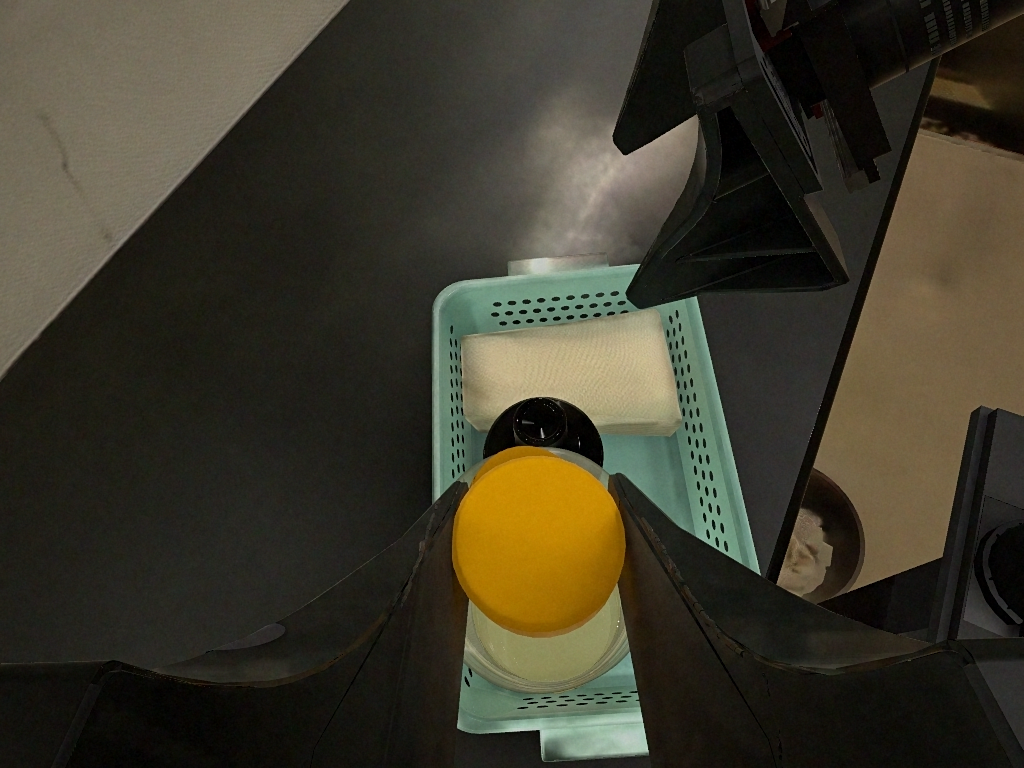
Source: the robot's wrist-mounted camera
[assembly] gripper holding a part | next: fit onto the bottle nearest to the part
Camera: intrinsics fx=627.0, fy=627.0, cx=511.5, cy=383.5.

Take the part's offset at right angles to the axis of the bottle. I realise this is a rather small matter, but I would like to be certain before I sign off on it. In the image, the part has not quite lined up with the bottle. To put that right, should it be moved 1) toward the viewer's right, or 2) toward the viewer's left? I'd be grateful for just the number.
2
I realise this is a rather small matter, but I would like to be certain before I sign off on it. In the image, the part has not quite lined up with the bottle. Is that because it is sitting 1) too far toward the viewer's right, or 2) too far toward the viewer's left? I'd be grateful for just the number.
1
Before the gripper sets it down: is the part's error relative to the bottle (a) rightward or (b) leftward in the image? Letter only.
a
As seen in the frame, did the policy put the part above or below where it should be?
Below
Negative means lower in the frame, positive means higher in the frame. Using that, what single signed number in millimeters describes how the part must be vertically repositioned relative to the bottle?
+17.1 mm
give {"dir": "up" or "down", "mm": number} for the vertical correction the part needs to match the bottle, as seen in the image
{"dir": "up", "mm": 17.1}
